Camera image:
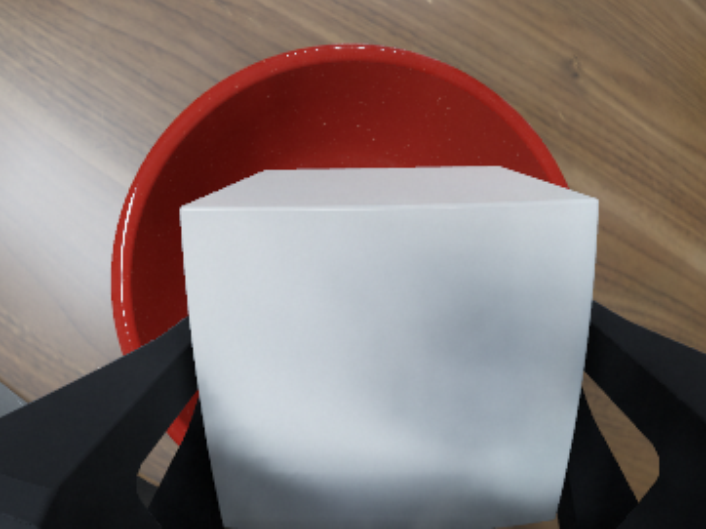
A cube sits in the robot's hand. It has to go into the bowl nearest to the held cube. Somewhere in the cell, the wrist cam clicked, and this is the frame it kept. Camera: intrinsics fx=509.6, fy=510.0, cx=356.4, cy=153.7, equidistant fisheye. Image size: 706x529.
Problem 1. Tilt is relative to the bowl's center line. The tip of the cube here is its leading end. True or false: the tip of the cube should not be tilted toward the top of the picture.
True

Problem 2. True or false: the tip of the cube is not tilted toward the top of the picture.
False

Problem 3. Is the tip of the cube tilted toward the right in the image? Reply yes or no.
yes

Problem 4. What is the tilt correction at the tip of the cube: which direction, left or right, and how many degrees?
Left, 11.3°

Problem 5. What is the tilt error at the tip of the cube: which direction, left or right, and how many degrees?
Right, 11.3°
